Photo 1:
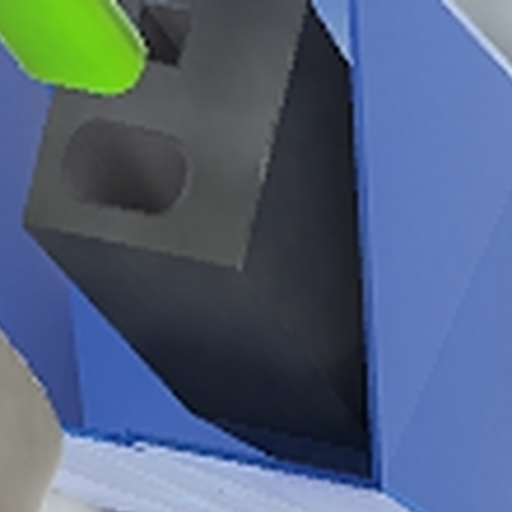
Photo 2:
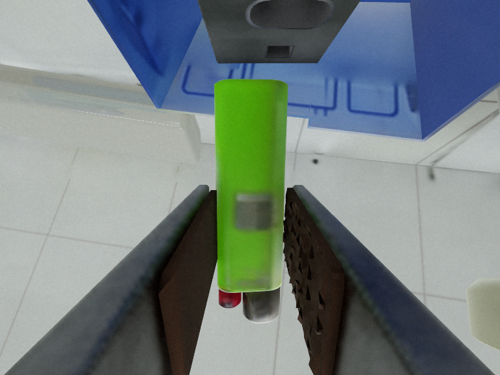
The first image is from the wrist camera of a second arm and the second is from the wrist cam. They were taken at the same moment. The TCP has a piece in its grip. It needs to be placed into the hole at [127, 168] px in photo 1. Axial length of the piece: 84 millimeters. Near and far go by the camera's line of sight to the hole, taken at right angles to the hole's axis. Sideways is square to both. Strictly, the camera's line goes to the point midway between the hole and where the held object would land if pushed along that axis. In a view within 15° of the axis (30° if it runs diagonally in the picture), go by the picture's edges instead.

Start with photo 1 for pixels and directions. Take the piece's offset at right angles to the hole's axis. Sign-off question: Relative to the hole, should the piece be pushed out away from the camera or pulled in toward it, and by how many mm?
Out away from the camera, 10.6 mm
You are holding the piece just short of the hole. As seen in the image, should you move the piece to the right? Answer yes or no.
No
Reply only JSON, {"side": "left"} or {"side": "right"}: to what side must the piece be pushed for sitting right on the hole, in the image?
{"side": "left"}
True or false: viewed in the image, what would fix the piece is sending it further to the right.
False
